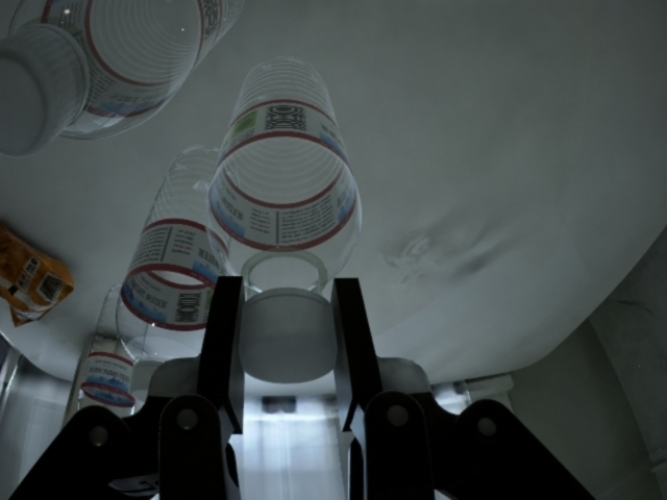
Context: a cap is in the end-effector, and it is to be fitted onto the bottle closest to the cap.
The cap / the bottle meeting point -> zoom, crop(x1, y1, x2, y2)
crop(190, 180, 430, 420)
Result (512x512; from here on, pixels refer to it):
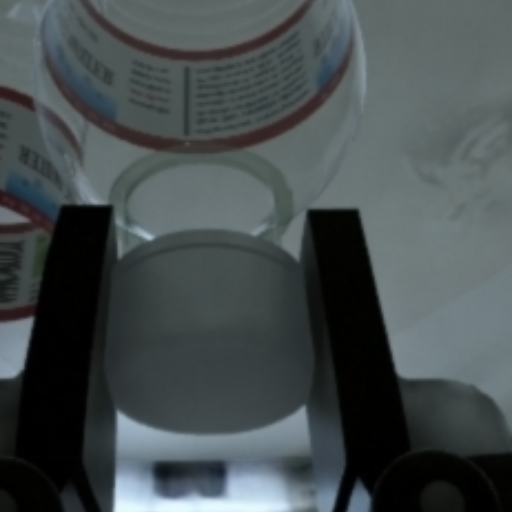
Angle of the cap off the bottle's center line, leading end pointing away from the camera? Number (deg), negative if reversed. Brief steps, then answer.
Leading end at [207, 299]
10 mm back along its center line: [209, 360]
If it were straight, that would be at [210, 363]
The difference has a component of 3.1 px closer to the camera
At about 3.62 px/mm, that's 3.1 / 3.62 = 0.9 mm
Its back end leans asin(0.9 / 10) = 5° that way, so its leading end points farther from the camera
Answer: 5
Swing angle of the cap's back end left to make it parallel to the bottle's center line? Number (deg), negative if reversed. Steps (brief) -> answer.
Leading end at [207, 299]
10 mm back along its center line: [209, 360]
If it were straight, that would be at [210, 363]
The difference has a component of 1.2 px left
At about 7.74 px/mm, that's 1.2 / 7.74 = 0.2 mm
Its back end leans asin(0.2 / 10) = 1° that way, so its leading end points right
Answer: -1
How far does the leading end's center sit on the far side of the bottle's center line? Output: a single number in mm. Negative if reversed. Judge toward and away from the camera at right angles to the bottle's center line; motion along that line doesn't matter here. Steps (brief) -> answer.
Leading end at [207, 299], bottle at [200, 215]
Gap along the axis ≈ 19.0 mm
Pushed straight on, it lands at [203, 194]
Its miss has a component of 21.3 px closer to the camera
Scale that way ≈ 4.16 px/mm
Offset = 21.3 / 4.16 = 5.1 mm
Answer: -5.1
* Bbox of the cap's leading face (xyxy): [104, 229, 309, 355]
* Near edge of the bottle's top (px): [198, 149]
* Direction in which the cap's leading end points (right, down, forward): [-0.11, -0.65, 0.75]
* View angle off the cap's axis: 52°
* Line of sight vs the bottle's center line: 51°
